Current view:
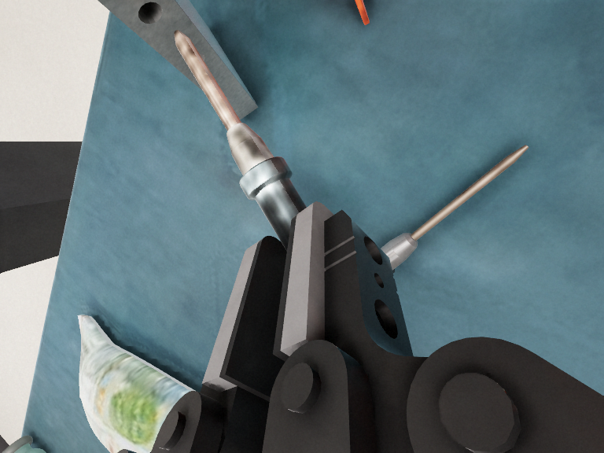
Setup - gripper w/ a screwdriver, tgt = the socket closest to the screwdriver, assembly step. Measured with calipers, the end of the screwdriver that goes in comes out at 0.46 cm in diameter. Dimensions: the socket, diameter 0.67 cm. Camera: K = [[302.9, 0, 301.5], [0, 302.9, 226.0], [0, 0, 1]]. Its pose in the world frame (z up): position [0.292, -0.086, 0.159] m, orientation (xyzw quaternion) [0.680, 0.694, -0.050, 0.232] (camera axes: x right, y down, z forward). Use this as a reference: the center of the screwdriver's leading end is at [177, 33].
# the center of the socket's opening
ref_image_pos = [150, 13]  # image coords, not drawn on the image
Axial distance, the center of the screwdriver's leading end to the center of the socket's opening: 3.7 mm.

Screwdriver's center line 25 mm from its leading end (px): [220, 103]
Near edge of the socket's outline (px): [144, 3]
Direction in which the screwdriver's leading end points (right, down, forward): [-0.52, -0.85, 0.09]
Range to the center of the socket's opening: 10.7 cm
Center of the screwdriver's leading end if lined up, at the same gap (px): [157, 24]
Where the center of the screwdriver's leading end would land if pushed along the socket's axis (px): [170, 22]

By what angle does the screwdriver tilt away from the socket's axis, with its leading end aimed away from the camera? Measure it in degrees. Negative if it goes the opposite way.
5.4

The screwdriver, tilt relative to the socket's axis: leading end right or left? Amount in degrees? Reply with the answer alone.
0.8° right

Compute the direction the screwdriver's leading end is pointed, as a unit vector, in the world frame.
[-0.81, -0.57, -0.09]

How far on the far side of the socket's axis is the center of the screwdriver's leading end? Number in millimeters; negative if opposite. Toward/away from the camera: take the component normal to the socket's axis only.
6

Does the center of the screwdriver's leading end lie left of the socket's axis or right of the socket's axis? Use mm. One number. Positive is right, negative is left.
3

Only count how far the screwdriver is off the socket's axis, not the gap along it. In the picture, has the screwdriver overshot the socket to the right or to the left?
It has overshot to the right.

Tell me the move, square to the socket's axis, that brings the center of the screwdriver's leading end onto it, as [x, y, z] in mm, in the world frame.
[0.0, 0.0, 6.9]
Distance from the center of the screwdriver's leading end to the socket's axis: 7 mm
